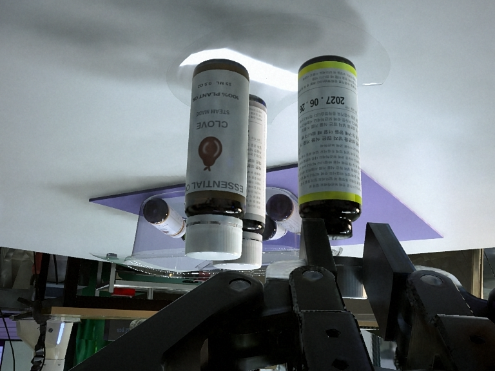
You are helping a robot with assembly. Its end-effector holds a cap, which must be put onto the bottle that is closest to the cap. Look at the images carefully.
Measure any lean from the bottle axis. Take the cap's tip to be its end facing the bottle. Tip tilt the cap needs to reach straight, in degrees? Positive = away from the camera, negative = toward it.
+4°
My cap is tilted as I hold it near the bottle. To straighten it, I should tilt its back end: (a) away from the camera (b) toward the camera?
b
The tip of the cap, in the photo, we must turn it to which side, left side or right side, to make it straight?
left
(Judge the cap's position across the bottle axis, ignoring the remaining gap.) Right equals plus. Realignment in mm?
-2 mm
